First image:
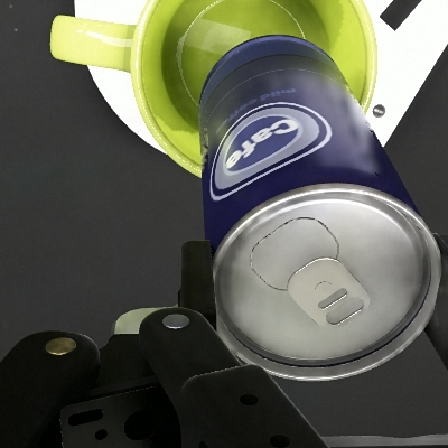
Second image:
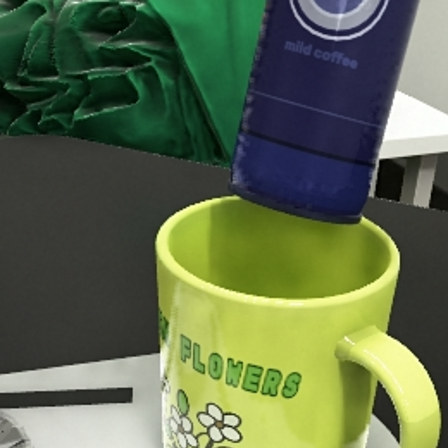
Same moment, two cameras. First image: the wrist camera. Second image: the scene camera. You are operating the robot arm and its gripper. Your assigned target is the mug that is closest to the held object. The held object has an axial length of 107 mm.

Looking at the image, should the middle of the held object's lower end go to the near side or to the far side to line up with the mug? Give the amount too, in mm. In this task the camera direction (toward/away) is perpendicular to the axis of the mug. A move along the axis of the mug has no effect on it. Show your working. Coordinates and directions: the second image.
Leading end at (294, 204), mug at (281, 241)
Gap along the axis ≈ 8.6 mm
Pushed straight in, it lands at (292, 225)
Its miss has a component of 16.4 px to the far side
Scale that way ≈ 1.19 px/mm
Offset = 16.4 / 1.19 = 13.8 mm
Answer: near side, 13.8 mm
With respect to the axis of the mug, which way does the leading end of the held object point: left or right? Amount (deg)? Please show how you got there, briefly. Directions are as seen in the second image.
Leading end at (294, 204)
50 mm back along its center line: (328, 65)
If it were straight, that would be at (306, 64)
The difference has a component of 22.6 px right
At about 2.97 px/mm, that's 22.6 / 2.97 = 7.6 mm
Its tail end leans asin(7.6 / 50) = 9° that way, so its leading end points left
Answer: left, 9 deg
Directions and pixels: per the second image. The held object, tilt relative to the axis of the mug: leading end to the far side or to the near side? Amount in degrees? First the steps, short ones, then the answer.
If it were straight, the held object would be seen about 67° from end-on
It's seen about 82° from end-on
Its tail end leans 82 - 67 = 15° to the far side, so its leading end points to the near side
Answer: near side, 15 deg
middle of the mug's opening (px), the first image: (254, 67)
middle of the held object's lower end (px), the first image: (272, 107)
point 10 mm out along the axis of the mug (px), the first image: (255, 68)
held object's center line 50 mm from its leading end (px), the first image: (291, 174)
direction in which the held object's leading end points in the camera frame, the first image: [-0.03, -0.53, 0.85]
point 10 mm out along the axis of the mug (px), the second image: (283, 215)
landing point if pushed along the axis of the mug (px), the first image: (271, 105)
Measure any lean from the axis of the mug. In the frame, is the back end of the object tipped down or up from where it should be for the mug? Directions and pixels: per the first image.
down
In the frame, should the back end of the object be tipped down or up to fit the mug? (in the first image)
up
